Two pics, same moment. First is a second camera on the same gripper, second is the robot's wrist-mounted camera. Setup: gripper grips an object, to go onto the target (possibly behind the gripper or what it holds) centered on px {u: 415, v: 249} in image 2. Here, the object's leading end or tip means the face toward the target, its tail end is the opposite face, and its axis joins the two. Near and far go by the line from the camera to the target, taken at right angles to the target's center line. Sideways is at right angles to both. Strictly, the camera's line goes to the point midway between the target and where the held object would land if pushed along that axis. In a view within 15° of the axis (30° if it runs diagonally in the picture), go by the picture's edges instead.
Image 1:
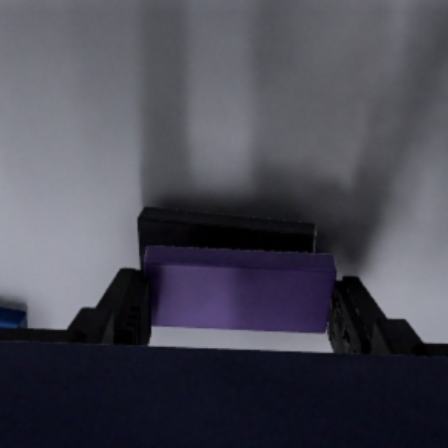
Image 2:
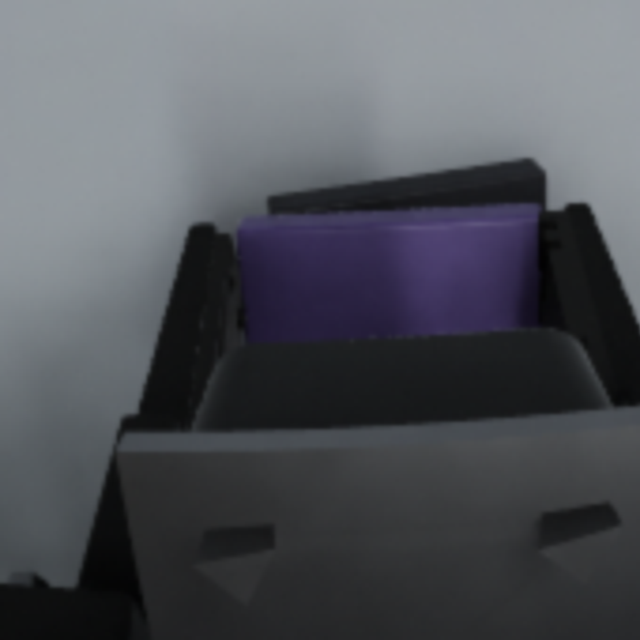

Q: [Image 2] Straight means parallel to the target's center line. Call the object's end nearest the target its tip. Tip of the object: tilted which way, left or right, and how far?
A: 7° to the right
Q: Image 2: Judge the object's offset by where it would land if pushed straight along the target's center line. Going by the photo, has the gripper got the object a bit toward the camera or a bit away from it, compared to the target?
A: A bit toward the camera, 2 mm.
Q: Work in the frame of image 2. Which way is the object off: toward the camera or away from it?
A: Toward the camera, 2 mm.
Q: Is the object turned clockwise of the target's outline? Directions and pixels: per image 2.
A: Yes.
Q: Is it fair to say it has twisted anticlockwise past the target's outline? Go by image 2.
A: No
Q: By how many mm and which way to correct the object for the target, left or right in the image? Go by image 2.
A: 5 mm right
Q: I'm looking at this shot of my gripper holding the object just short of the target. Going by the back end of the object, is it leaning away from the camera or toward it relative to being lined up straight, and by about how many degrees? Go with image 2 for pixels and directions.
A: Toward the camera, 9°
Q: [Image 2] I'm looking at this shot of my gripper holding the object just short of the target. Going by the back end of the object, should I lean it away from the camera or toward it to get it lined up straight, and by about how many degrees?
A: Away from the camera, 9°
